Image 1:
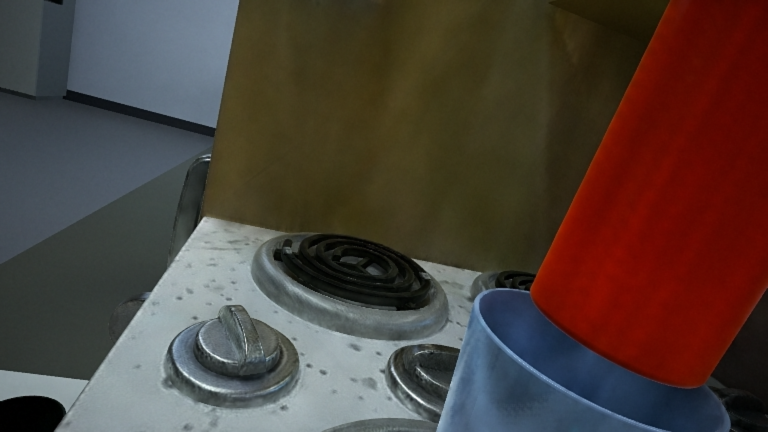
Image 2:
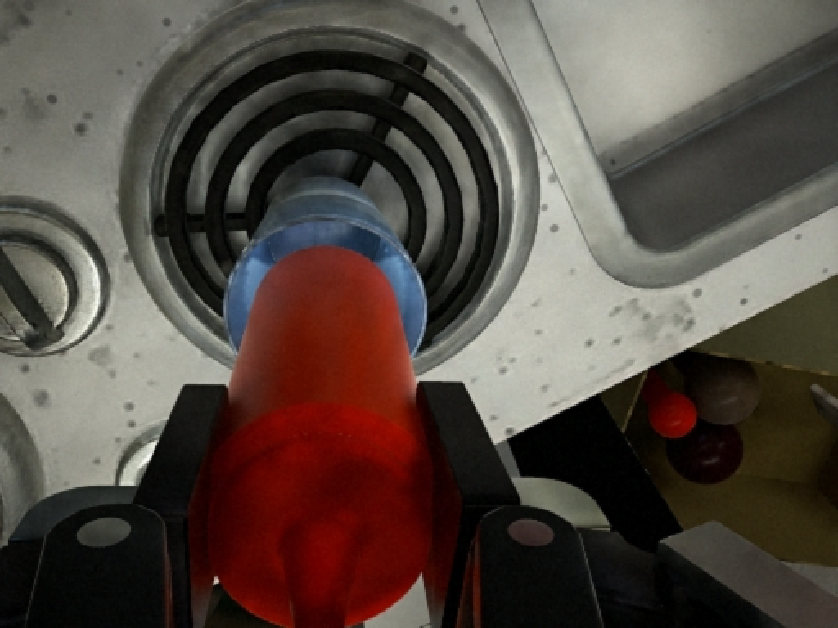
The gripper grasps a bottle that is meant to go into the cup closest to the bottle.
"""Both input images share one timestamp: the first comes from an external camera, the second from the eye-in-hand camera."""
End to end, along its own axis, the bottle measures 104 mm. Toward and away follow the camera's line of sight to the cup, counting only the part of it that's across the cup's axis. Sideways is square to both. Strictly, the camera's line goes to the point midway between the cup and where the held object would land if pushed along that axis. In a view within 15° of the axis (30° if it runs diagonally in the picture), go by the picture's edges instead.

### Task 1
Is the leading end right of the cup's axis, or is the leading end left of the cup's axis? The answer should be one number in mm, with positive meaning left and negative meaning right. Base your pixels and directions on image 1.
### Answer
-2

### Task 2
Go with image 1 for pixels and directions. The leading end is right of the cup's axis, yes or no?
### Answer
Yes
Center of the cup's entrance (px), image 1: (588, 347)
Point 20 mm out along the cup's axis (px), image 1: (629, 257)
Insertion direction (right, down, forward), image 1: [-0.28, 0.93, 0.23]
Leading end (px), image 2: (325, 313)

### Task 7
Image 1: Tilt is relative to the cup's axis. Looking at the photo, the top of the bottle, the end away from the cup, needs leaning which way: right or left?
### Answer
left

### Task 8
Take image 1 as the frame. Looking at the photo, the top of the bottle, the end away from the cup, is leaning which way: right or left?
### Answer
right
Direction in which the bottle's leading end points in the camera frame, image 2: [-0.10, -0.34, 0.93]
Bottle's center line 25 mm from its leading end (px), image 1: (670, 220)
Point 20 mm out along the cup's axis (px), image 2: (327, 352)
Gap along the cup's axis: 4 mm
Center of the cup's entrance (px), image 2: (326, 314)
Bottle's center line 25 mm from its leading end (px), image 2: (325, 355)
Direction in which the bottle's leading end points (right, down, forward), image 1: [-0.34, 0.91, 0.24]
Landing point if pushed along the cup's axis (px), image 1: (599, 351)
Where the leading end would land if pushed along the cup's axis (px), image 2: (325, 306)
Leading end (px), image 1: (607, 333)

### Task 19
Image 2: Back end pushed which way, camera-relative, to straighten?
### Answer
Away from the camera.

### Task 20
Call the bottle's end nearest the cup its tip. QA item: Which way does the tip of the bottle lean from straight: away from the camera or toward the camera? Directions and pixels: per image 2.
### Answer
The tip leans 4.1° away from the camera.

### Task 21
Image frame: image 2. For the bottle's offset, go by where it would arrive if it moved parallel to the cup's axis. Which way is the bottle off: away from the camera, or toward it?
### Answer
toward

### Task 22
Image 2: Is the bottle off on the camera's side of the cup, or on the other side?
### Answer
the camera's side
